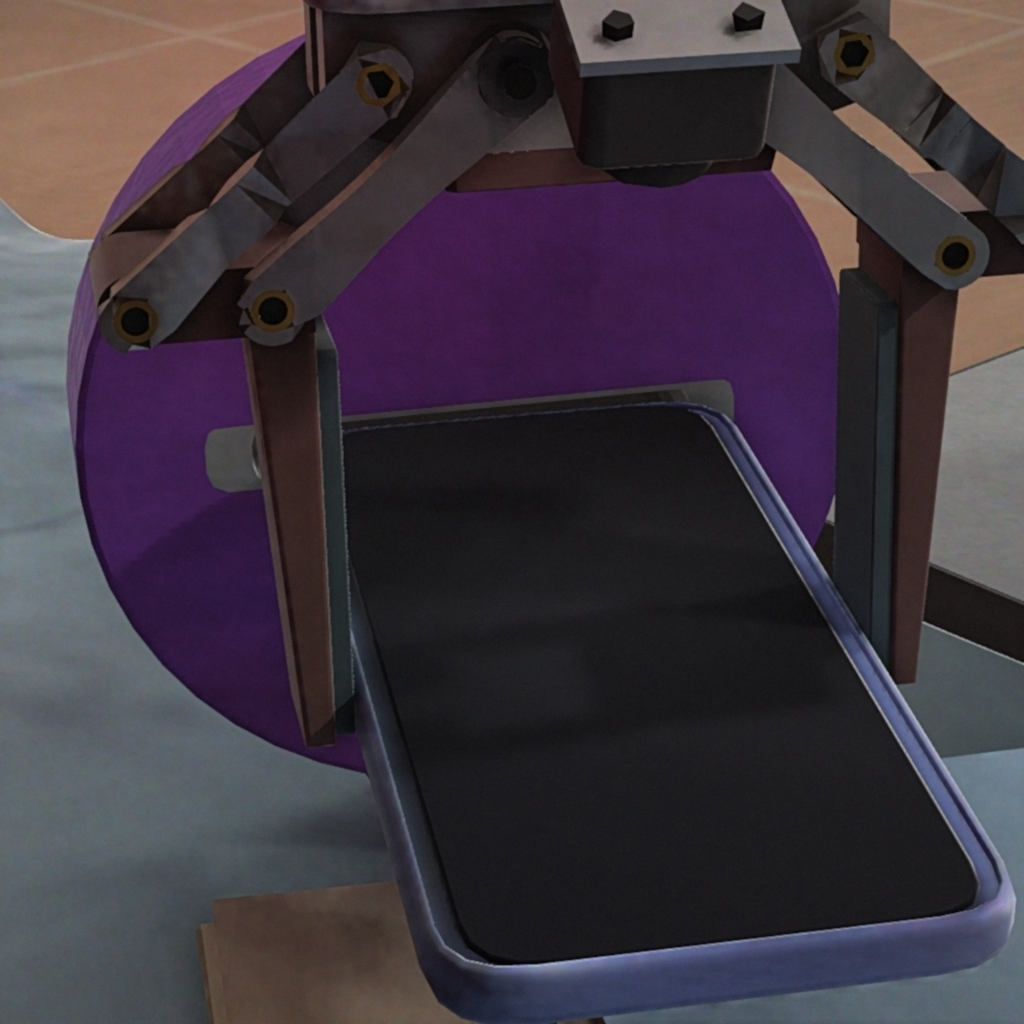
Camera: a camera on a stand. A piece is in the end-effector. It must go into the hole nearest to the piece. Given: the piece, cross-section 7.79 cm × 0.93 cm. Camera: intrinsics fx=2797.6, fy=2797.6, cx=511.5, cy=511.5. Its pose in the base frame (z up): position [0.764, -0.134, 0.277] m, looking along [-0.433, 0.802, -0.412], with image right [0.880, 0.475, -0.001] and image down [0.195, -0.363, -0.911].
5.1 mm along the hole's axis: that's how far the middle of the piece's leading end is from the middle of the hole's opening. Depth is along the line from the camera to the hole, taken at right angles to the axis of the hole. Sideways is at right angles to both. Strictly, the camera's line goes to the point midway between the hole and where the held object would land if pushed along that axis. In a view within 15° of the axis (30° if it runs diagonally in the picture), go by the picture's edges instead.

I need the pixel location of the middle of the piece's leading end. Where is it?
(505, 433)
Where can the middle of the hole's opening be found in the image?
(473, 435)
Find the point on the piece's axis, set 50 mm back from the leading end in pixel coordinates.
(562, 564)
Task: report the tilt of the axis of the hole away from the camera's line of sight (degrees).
24.9°
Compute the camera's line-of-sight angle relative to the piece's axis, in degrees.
27.2°
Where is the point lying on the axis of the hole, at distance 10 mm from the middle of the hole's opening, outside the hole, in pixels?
(484, 457)
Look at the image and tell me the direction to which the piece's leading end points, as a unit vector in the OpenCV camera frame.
[-0.19, -0.44, 0.88]
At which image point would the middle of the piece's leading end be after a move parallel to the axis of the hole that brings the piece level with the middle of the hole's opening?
(499, 423)
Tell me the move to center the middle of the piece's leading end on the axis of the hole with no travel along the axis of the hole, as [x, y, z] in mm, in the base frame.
[-3.6, -3.0, -2.0]
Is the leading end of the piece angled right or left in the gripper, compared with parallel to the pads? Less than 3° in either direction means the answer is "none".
none
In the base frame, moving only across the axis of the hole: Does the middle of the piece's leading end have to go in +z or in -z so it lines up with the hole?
-z
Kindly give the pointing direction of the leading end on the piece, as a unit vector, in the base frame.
[-0.63, 0.78, 0.04]
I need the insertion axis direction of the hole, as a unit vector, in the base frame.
[-0.64, 0.77, 0.00]
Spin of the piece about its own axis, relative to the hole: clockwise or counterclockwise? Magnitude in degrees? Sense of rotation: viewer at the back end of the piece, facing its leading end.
clockwise, 0.5°
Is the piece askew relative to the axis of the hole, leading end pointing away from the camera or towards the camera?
towards
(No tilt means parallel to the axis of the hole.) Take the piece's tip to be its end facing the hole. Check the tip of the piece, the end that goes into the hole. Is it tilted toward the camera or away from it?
Toward the camera
